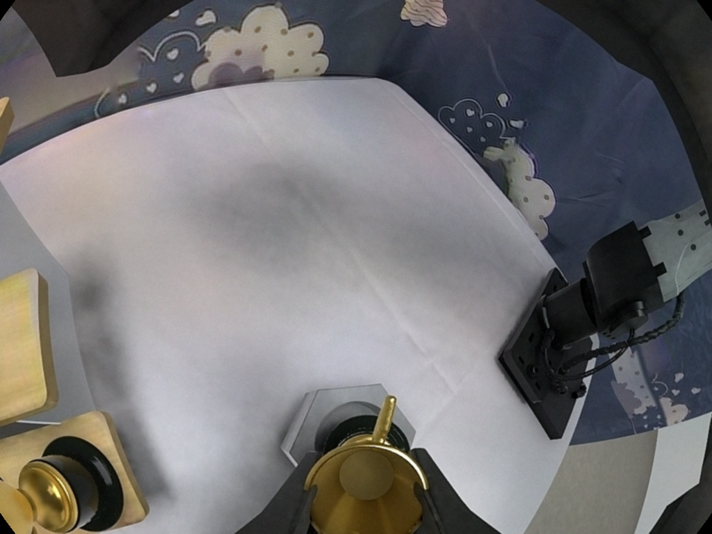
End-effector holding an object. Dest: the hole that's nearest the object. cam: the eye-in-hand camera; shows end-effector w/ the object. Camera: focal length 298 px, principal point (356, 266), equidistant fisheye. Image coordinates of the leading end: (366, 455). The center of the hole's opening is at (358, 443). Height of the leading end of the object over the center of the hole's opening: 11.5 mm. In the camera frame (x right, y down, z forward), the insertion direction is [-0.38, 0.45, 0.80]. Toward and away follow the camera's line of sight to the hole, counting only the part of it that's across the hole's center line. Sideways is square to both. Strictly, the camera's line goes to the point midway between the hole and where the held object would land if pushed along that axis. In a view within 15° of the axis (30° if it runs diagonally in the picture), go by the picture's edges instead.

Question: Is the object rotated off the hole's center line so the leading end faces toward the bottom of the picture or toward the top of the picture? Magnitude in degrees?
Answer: 6.1° up
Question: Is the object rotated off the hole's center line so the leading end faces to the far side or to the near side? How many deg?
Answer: 23.9° to the far side
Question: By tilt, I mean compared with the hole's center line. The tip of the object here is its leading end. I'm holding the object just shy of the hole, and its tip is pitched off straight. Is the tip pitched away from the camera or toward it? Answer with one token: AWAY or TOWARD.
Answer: AWAY
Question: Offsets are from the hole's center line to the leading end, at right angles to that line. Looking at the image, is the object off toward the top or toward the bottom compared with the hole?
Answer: It's off toward the bottom of the image.
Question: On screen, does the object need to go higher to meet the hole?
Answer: Yes
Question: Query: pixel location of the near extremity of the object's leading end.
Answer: (324, 444)
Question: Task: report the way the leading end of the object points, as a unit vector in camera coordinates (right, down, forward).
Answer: [0.04, 0.49, 0.87]
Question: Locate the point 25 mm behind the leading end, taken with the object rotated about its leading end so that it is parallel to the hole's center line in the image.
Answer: (388, 460)
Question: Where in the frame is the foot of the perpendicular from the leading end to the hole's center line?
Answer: (366, 445)
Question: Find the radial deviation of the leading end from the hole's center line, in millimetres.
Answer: 6.2
